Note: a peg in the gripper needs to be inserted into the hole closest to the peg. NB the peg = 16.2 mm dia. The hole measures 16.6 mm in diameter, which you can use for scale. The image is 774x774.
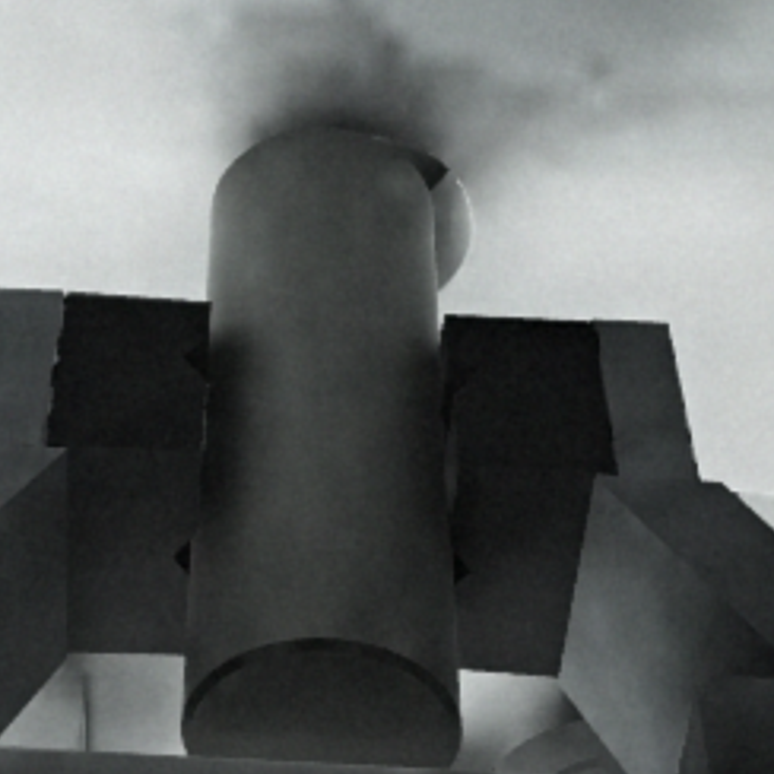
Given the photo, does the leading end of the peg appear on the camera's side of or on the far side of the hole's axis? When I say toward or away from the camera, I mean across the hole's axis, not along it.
Camera's side

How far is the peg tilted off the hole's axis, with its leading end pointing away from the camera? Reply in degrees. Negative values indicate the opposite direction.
-2

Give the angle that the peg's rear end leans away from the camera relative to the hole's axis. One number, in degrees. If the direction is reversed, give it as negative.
2

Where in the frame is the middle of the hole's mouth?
[358, 230]

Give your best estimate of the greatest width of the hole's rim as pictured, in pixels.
226 px

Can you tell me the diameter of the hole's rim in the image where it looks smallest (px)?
181 px

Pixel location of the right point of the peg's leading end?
[432, 210]

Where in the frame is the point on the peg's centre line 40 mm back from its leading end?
[321, 623]

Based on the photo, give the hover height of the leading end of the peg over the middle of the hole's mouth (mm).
2.3 mm

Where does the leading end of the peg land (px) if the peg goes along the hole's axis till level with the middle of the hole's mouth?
[321, 194]

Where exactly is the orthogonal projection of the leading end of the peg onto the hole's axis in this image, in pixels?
[359, 248]
